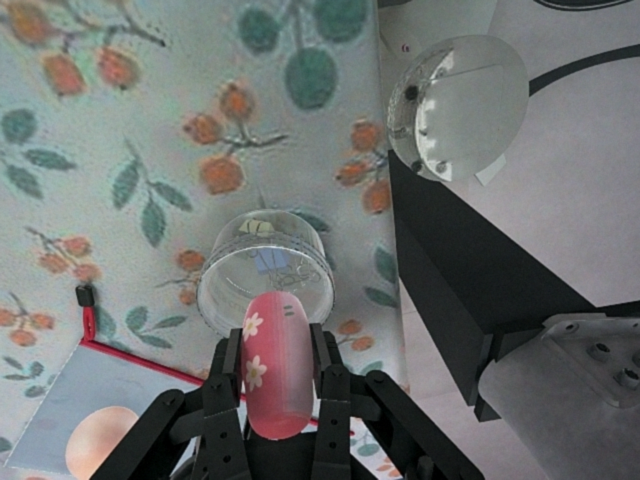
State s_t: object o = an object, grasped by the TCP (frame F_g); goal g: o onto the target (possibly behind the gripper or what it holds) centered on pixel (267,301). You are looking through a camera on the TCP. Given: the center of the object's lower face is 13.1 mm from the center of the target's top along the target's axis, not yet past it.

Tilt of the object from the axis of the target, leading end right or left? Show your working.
Leading end at (274, 307)
50 mm back along its center line: (279, 386)
If it were straight, that would be at (272, 376)
The difference has a component of 7.3 px right
At about 1.97 px/mm, that's 7.3 / 1.97 = 3.7 mm
Its tail end leans asin(3.7 / 50) = 4° that way, so its leading end points left
Answer: Left
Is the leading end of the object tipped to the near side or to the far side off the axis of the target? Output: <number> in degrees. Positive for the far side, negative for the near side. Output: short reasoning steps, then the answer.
Leading end at (274, 307)
50 mm back along its center line: (279, 386)
If it were straight, that would be at (272, 376)
The difference has a component of 11.2 px to the far side
At about 1.23 px/mm, that's 11.2 / 1.23 = 9.1 mm
Its tail end leans asin(9.1 / 50) = 10° that way, so its leading end points to the near side
Answer: -10
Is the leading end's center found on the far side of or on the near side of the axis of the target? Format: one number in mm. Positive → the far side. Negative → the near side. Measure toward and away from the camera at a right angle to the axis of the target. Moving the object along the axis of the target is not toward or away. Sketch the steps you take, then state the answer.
Leading end at (274, 307), target at (267, 301)
Gap along the axis ≈ 13.1 mm
Pushed straight on, it lands at (275, 294)
Its miss has a component of 7.1 px to the near side
Scale that way ≈ 1.13 px/mm
Offset = 7.1 / 1.13 = 6.3 mm
Answer: -6.3
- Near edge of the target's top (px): (269, 242)
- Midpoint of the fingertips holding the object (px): (276, 344)
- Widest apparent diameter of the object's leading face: 53 px
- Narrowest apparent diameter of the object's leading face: 32 px
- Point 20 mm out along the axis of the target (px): (266, 322)
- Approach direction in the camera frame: [-0.11, -0.51, 0.85]
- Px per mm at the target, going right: 1.5
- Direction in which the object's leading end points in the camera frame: [-0.16, -0.66, 0.74]
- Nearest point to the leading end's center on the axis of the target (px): (266, 315)
